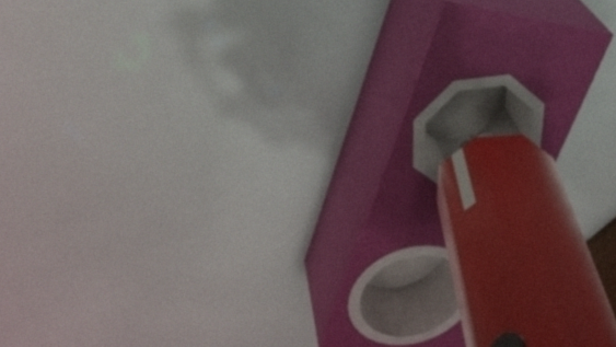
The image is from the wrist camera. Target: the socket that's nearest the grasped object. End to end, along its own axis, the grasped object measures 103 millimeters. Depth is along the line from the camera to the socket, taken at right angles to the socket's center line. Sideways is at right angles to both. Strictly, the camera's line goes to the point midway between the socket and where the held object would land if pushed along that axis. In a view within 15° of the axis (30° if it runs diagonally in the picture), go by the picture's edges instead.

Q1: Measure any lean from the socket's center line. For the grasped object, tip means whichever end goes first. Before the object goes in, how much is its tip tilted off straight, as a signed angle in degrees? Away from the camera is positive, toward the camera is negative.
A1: -2°
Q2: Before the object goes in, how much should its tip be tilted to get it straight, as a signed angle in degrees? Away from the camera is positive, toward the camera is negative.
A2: +2°
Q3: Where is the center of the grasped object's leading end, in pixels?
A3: (484, 145)
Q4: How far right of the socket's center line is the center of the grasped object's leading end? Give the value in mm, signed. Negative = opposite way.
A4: 0.1
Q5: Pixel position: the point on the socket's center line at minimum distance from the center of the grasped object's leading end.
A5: (480, 139)
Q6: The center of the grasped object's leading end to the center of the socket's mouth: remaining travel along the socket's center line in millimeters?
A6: 2.0 mm
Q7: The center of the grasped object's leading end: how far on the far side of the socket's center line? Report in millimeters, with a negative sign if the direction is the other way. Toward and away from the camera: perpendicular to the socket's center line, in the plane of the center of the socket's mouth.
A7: 3.0
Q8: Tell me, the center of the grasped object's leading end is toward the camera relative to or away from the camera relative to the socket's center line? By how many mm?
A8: 3.0 mm away
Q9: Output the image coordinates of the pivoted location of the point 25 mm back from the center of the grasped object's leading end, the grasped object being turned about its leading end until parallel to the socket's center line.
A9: (511, 195)
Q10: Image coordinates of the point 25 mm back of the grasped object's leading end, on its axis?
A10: (501, 203)
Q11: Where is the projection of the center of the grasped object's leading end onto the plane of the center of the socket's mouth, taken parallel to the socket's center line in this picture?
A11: (482, 141)
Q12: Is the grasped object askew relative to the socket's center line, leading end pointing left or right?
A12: right
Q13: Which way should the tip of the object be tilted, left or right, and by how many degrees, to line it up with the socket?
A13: Left, 8 degrees
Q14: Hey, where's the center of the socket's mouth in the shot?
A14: (478, 135)
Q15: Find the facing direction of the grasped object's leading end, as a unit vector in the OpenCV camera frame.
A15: [-0.10, -0.55, 0.83]
